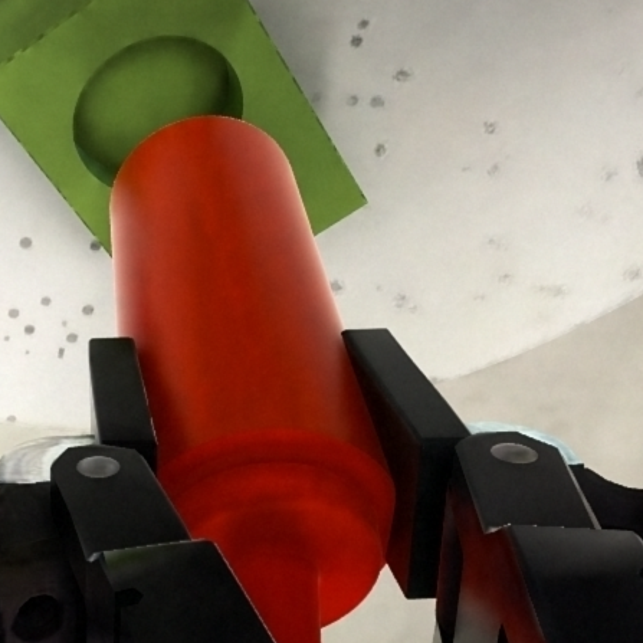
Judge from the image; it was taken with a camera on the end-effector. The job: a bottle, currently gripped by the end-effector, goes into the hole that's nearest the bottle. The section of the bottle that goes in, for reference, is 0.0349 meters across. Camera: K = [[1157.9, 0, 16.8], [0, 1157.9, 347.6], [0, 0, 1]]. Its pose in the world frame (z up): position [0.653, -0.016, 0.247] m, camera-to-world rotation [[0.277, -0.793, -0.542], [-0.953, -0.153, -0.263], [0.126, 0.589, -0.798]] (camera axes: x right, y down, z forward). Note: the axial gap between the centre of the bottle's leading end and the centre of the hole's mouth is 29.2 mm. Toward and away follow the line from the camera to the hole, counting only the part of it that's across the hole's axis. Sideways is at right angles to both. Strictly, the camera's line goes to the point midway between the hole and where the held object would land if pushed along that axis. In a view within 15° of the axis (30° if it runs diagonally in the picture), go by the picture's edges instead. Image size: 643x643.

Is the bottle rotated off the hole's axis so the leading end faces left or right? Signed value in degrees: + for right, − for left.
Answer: 4
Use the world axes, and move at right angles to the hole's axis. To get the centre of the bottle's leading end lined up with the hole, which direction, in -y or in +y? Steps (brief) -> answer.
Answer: Move right ≈ -0.2 mm, along [0.71, -0.71, 0.00]
Move away from the camera ≈ -2.9 mm, along [-0.71, -0.71, 0.00]
y: -0.2 × -0.71 + -2.9 × -0.71 = 2.2 mm
=> +y
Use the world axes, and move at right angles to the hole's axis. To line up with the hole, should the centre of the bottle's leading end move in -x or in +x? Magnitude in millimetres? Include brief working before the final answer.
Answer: Move right ≈ -0.2 mm, along [0.71, -0.71, 0.00]
Move away from the camera ≈ -2.9 mm, along [-0.71, -0.71, 0.00]
x: -0.2 × 0.71 + -2.9 × -0.71 = 1.9 mm
=> +x, 1.9 mm
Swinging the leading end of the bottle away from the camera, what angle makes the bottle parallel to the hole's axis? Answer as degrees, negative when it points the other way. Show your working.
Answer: If it were straight, the bottle would be seen about 33° from end-on
It's seen about 29° from end-on
Its rear end leans 33 - 29 = 4° toward the camera, so its leading end points away from the camera
=> -4
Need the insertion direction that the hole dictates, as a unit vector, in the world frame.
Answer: [0.00, 0.00, -1.00]
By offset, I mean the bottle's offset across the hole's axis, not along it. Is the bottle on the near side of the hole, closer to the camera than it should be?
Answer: No
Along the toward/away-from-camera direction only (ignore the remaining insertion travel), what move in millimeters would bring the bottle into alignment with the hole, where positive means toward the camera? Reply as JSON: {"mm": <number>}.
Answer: {"mm": 2.9}
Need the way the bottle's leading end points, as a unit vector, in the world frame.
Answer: [0.00, -0.11, -0.99]
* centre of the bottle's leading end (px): [200, 197]
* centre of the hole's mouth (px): [158, 118]
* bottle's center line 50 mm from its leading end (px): [251, 351]
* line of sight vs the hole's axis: 29°
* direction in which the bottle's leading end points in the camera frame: [-0.02, -0.57, 0.82]
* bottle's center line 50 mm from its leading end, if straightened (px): [283, 357]
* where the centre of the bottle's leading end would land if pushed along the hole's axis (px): [164, 129]
